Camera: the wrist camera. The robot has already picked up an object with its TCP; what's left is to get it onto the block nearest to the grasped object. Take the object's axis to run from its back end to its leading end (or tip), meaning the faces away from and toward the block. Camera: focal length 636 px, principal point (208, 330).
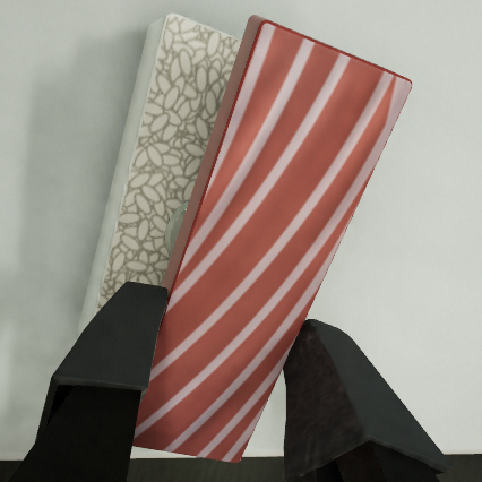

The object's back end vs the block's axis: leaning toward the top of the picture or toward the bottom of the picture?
down
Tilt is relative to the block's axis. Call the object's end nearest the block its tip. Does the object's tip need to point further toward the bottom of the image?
Yes
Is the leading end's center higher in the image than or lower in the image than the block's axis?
lower
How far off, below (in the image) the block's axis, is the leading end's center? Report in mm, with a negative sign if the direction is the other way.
+2.1
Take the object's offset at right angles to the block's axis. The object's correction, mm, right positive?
-3.8 mm
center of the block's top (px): (206, 238)
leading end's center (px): (239, 260)
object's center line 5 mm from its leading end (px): (244, 272)
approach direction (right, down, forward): [-0.22, -0.35, 0.91]
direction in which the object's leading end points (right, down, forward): [-0.13, -0.51, 0.85]
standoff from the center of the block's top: 10.0 mm
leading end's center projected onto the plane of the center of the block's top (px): (225, 248)
